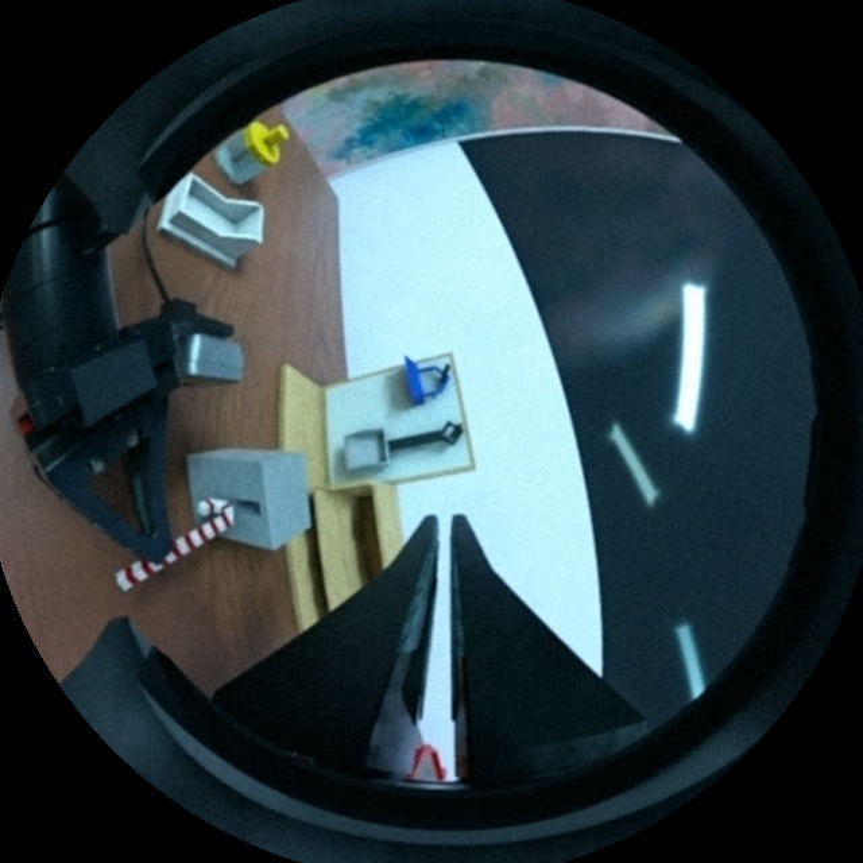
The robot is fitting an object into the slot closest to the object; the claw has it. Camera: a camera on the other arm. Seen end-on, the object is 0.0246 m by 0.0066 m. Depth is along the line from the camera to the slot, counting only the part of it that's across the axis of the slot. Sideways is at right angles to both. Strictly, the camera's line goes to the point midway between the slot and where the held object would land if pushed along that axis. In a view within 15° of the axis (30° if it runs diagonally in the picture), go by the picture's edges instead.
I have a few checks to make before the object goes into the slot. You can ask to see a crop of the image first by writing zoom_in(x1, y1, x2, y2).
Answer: zoom_in(130, 440, 290, 600)
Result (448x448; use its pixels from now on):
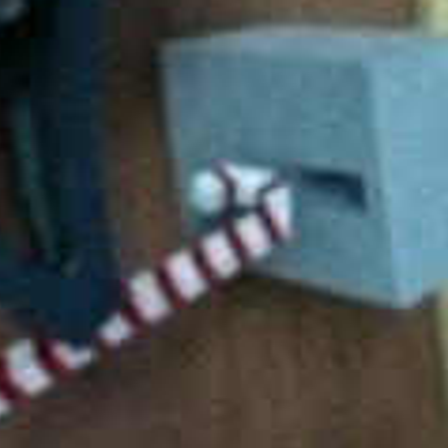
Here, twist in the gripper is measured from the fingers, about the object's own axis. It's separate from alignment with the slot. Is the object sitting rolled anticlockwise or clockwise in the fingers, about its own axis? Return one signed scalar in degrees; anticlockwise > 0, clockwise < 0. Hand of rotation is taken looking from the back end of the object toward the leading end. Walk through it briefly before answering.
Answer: Across its leading end, its midline runs from [262, 178] to [291, 201]
Square in the fingers, that would run from [263, 187] to [291, 192]
So it's rolled about 26° clockwise
Answer: -26
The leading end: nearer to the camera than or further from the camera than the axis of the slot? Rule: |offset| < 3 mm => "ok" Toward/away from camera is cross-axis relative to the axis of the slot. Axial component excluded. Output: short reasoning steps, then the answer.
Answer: Leading end at [276, 189], slot at [323, 188]
Gap along the axis ≈ 3.1 mm
Pushed straight in, it lands at [285, 186]
Its miss has a component of 35.5 px further from the camera
Scale that way ≈ 2.57 px/mm
Offset = 35.5 / 2.57 = 13.8 mm
Answer: further
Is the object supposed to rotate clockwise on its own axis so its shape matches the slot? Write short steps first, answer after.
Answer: Across its leading end, its midline runs from [262, 178] to [291, 201]
Matched to the slot, that would run from [262, 186] to [291, 192]
So it's rolled about 25° clockwise
Answer: no
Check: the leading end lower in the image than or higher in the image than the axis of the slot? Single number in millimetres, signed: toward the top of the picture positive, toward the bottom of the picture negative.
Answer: 3.7
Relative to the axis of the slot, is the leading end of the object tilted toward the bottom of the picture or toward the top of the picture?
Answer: up
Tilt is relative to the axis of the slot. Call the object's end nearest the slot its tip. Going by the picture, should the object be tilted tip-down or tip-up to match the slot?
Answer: tip-down
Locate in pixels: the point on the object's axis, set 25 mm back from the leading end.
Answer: [206, 226]
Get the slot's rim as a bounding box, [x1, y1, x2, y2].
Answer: [283, 162, 368, 216]
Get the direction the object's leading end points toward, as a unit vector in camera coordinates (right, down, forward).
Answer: [0.16, -0.16, 0.97]
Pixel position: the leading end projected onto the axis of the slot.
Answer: [315, 191]
